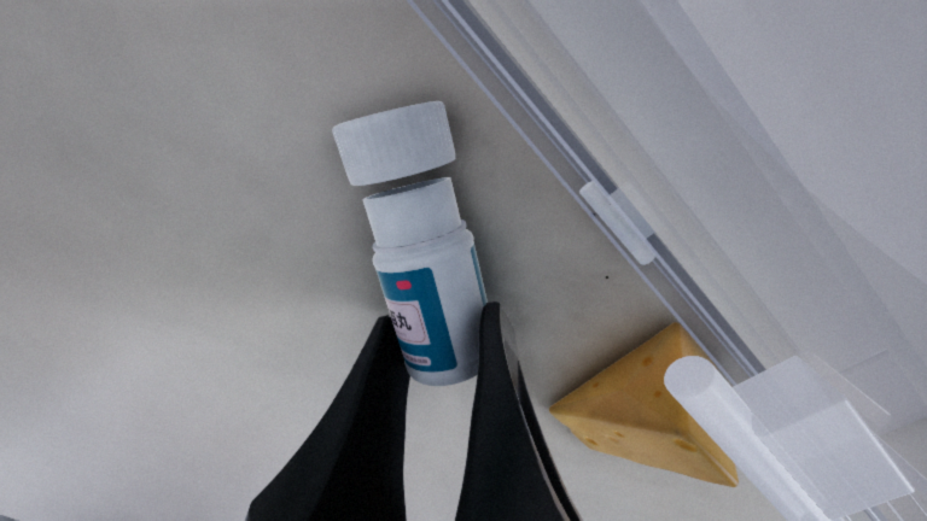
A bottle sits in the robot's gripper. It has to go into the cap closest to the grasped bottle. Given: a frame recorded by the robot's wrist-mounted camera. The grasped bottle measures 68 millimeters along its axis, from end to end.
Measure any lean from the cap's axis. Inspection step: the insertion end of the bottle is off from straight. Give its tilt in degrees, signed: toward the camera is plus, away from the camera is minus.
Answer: -4°
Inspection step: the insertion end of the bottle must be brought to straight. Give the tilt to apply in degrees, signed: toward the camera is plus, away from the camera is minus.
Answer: 4°
